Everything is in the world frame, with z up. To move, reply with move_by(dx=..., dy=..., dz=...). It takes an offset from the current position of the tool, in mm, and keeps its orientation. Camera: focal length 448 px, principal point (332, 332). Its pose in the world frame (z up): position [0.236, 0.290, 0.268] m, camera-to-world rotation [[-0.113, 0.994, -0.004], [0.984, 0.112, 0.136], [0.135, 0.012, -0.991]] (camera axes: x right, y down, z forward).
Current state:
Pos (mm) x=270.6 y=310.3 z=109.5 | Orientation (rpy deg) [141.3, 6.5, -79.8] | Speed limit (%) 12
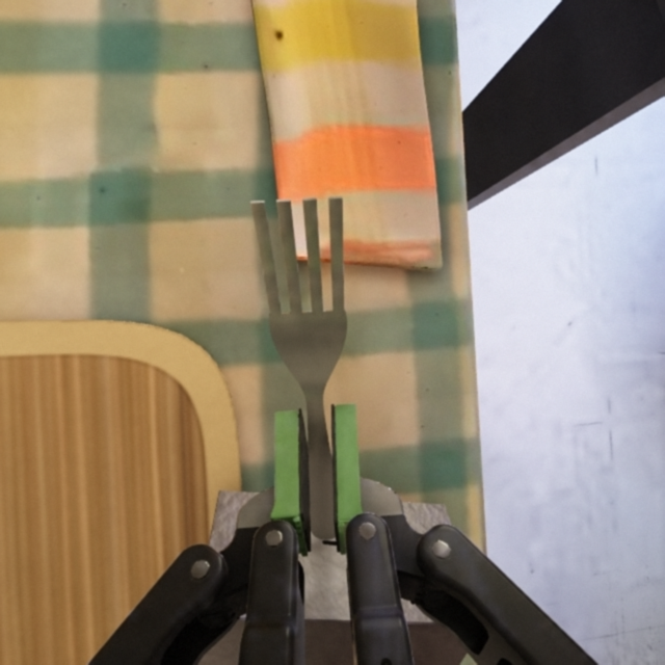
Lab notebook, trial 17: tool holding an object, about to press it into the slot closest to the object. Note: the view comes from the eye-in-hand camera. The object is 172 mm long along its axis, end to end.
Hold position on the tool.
move_by(dx=0.0, dy=0.0, dz=0.0)
